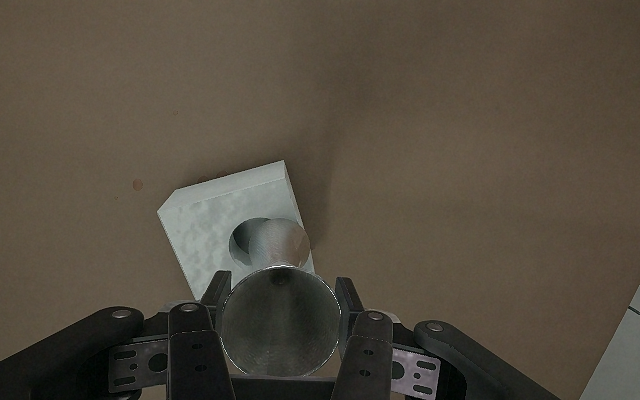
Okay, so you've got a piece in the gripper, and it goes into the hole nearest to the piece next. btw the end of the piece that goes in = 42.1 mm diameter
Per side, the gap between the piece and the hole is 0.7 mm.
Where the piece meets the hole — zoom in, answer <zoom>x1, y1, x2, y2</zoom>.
<zoom>130, 120, 410, 400</zoom>
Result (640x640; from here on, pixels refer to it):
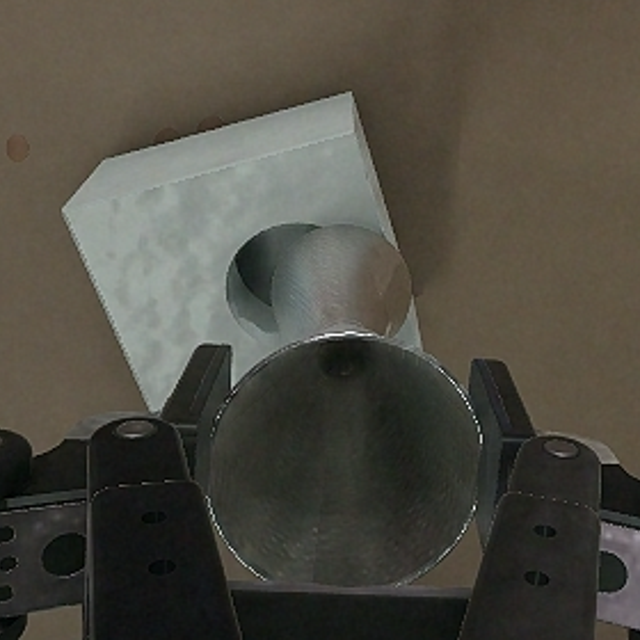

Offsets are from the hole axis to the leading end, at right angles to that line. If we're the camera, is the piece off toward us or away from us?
toward us

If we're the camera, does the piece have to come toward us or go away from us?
away from us

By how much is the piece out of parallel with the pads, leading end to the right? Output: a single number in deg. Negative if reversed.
-1.7

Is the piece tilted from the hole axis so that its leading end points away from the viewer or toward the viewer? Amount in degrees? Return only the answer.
11.5° away

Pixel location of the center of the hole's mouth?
(298, 288)

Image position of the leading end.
(341, 292)

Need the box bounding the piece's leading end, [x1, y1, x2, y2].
[271, 224, 411, 359]

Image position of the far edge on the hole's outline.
(295, 351)

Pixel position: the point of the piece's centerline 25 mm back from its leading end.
(342, 316)

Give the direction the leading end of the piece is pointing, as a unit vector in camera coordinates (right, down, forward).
[-0.11, -0.13, 0.98]

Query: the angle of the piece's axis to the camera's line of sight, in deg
14.8

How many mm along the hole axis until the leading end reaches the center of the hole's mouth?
4.6 mm

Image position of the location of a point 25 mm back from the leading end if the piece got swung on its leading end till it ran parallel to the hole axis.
(342, 333)

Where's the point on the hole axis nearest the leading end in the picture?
(297, 295)
